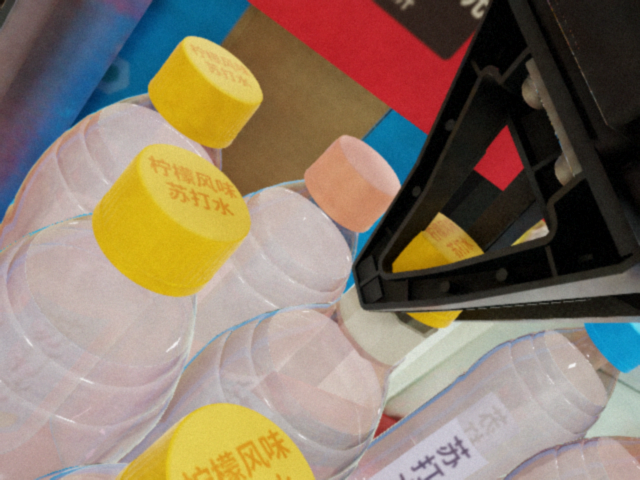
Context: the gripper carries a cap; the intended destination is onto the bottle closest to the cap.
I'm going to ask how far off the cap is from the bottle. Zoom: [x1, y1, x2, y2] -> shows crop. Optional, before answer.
[310, 200, 490, 380]
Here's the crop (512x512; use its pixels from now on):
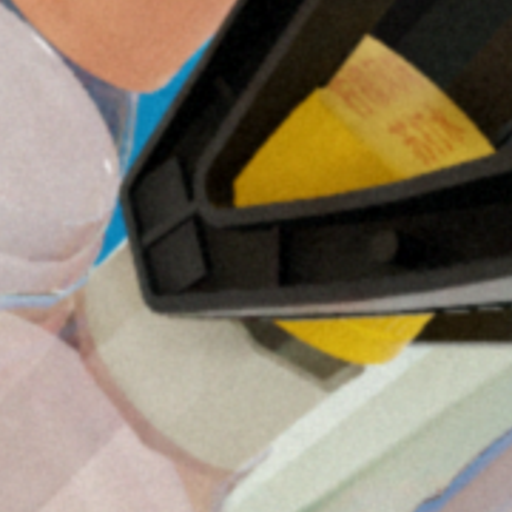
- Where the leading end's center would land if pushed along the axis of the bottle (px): (264, 259)
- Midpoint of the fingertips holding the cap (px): (261, 253)
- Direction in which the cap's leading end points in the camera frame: [-0.58, 0.71, 0.40]
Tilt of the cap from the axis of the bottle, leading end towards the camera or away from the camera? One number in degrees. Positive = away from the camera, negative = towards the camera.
-2.0
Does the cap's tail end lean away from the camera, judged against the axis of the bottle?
Yes
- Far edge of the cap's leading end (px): (322, 210)
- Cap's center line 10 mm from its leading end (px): (344, 175)
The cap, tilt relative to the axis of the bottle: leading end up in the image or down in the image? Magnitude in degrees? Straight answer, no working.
5.9° down
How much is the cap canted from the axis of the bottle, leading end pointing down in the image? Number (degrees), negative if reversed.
5.9
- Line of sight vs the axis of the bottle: 65.1°
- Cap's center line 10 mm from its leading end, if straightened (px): (351, 183)
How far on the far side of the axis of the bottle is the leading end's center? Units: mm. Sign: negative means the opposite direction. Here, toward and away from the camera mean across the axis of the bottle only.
2.6
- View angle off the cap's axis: 68.3°
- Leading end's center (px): (280, 245)
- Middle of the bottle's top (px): (271, 284)
